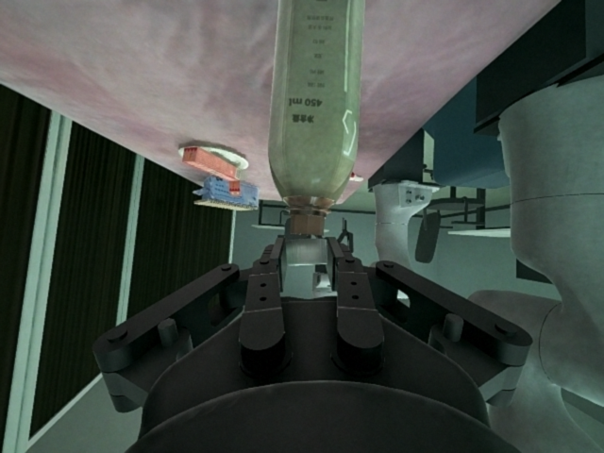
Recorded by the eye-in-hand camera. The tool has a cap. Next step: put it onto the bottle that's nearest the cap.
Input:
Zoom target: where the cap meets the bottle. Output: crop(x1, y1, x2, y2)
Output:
crop(260, 190, 360, 290)
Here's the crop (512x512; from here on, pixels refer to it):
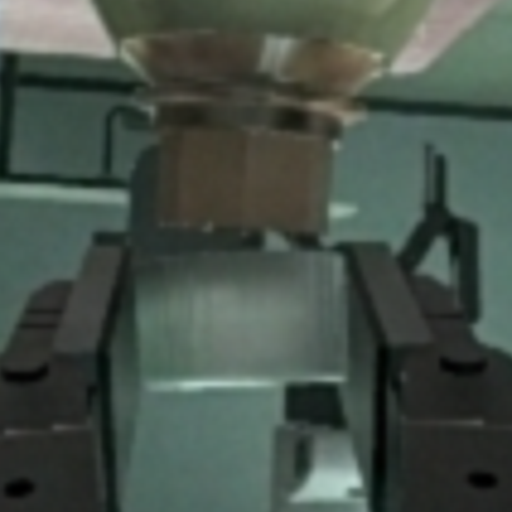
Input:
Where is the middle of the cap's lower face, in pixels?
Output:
(239, 263)
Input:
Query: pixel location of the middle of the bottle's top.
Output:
(241, 230)
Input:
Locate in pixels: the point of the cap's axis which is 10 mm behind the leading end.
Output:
(243, 336)
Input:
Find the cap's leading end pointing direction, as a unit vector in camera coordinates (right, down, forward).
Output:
[-0.04, -0.98, 0.18]
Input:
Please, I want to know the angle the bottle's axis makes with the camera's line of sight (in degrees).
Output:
89
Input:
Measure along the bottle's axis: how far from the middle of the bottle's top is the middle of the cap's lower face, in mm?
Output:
4.4 mm
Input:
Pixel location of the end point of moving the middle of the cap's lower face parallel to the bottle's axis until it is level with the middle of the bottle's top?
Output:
(242, 230)
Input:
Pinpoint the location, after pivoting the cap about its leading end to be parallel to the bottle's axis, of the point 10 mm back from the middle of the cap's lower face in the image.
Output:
(235, 336)
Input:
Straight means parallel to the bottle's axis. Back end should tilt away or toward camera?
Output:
away
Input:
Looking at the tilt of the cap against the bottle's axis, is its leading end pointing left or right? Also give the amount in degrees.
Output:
6° left
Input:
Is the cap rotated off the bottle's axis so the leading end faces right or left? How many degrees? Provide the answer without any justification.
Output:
6° left
